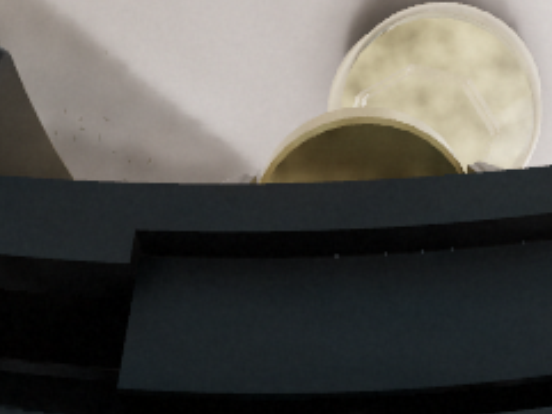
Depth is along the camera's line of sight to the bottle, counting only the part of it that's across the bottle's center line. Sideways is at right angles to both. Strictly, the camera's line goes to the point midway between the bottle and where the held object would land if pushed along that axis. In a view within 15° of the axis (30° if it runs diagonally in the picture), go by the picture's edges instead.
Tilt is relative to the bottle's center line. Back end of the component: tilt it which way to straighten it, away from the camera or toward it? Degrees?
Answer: Away from the camera, 7°
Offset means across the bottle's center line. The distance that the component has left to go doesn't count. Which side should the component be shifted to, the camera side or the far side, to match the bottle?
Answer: The camera side, 7.7 mm.
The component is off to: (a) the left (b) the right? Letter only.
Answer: a
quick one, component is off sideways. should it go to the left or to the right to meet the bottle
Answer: to the right
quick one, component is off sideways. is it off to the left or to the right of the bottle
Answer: to the left
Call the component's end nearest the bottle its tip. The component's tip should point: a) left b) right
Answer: b
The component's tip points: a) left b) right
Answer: a
